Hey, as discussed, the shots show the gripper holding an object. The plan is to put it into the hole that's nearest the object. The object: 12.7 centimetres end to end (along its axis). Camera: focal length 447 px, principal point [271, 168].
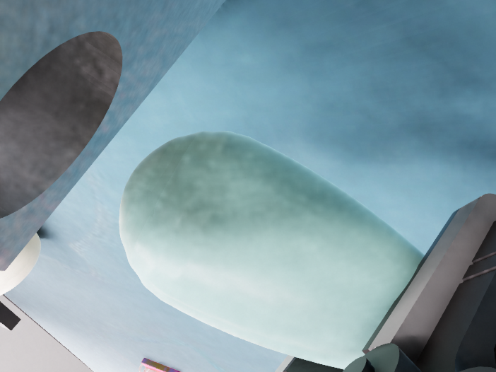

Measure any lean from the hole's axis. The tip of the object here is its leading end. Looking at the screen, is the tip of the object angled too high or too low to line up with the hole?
Too low
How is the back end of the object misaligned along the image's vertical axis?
Tilted up
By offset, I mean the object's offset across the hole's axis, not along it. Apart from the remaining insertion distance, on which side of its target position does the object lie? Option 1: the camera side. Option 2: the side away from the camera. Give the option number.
2
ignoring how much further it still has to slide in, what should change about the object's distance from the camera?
make it closer
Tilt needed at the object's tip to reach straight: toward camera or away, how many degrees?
Away, 3.6°
